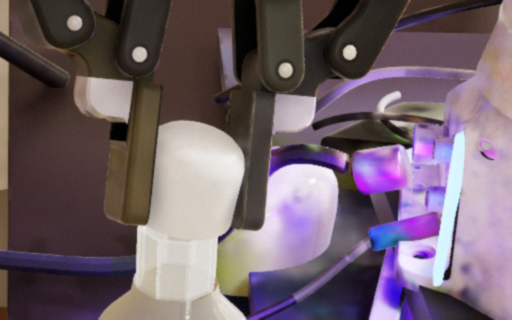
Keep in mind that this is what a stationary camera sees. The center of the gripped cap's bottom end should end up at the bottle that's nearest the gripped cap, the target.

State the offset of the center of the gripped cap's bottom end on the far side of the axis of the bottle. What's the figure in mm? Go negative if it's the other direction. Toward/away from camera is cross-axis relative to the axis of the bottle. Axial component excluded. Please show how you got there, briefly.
Bottom at (179, 212), bottle at (178, 224)
Gap along the axis ≈ 4.8 mm
Pushed straight on, it lands at (179, 227)
Its miss has a component of 3.2 px to the near side
Scale that way ≈ 1.71 px/mm
Offset = 3.2 / 1.71 = 1.9 mm
Answer: -1.9
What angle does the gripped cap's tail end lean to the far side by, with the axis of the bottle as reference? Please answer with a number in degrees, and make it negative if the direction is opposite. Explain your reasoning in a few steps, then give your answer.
If it were straight, the gripped cap would be seen about 62° from end-on
It's seen about 60° from end-on
Its tail end leans 62 - 60 = 2° to the near side, so its bottom points to the far side
Answer: -2
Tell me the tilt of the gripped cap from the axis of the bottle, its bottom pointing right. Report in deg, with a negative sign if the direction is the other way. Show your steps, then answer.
Bottom at (179, 212)
20 mm back along its center line: (196, 149)
If it were straight, that would be at (182, 146)
The difference has a component of 14.0 px right
At about 3.72 px/mm, that's 14.0 / 3.72 = 3.8 mm
Its tail end leans asin(3.8 / 20) = 11° that way, so its bottom points left
Answer: -11
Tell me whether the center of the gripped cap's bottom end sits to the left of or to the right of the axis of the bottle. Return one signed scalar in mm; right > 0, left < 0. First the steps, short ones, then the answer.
Bottom at (179, 212), bottle at (178, 224)
Gap along the axis ≈ 4.8 mm
Pushed straight on, it lands at (179, 227)
Its miss has a component of 1.3 px right
Scale that way ≈ 3.62 px/mm
Offset = 1.3 / 3.62 = 0.4 mm
Answer: 0.4
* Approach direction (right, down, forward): [-0.05, 0.90, 0.44]
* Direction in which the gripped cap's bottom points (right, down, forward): [-0.24, 0.85, 0.47]
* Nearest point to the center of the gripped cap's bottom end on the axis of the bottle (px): (178, 208)
